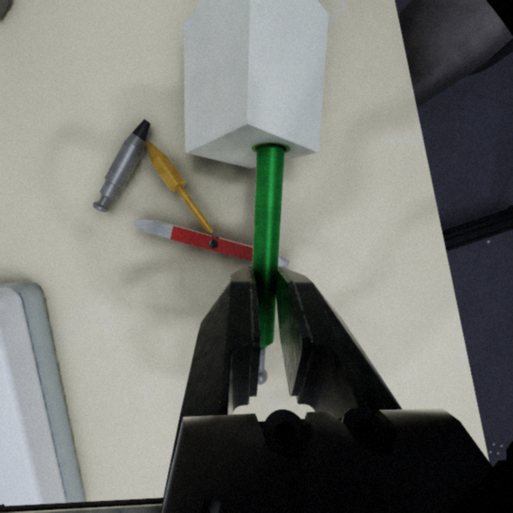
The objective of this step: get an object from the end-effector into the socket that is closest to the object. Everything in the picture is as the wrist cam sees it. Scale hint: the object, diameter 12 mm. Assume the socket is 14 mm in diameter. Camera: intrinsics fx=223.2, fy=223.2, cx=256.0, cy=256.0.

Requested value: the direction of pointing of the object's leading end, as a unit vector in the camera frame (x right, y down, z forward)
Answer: [0.04, -0.99, -0.14]
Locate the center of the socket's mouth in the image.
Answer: [270, 149]
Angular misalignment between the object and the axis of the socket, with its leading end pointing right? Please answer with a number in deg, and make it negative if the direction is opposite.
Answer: 0
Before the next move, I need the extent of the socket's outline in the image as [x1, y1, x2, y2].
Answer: [255, 143, 287, 153]
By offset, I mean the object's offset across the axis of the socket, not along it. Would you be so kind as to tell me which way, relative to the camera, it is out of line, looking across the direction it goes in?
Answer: Toward the camera
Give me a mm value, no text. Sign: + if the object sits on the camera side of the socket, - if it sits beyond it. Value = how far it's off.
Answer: 3
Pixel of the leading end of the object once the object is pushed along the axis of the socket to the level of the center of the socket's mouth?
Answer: [270, 147]
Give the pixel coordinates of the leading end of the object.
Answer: [270, 149]
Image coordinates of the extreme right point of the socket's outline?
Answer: [286, 149]
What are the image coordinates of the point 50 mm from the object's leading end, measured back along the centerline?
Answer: [265, 264]
